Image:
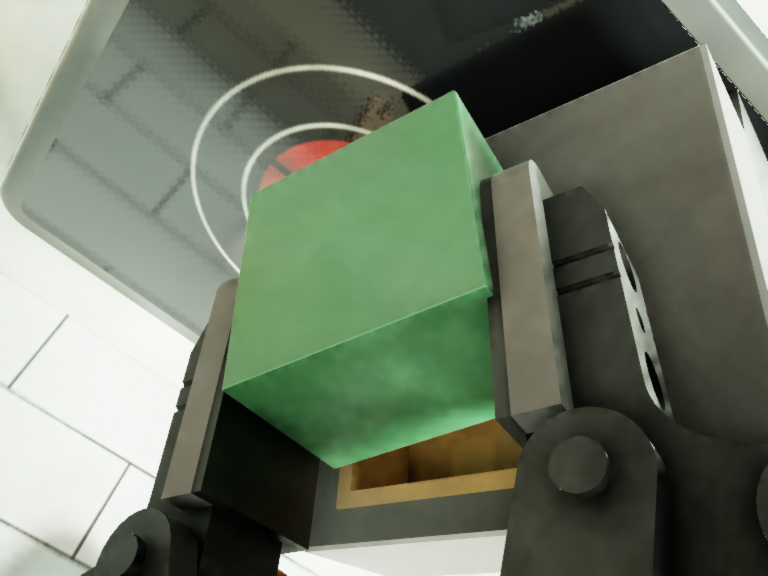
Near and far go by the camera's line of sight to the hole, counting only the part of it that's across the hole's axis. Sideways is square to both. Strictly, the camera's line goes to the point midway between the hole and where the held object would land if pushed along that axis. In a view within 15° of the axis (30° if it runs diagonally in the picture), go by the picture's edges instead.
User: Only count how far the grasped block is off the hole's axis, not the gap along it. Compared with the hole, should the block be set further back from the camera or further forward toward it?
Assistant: Further forward

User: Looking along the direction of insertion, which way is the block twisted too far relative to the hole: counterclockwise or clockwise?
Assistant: counterclockwise

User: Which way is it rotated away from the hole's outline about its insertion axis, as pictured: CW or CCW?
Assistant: CCW

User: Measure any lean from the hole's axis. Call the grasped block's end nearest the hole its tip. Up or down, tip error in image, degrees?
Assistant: Down 8°

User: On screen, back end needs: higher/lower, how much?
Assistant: Lower, 8°

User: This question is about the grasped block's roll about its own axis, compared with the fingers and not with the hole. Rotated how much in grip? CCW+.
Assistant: +5°

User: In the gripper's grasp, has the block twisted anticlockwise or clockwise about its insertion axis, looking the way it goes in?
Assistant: Anticlockwise

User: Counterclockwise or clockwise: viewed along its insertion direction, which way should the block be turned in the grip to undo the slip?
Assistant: It should be turned clockwise in the grip.
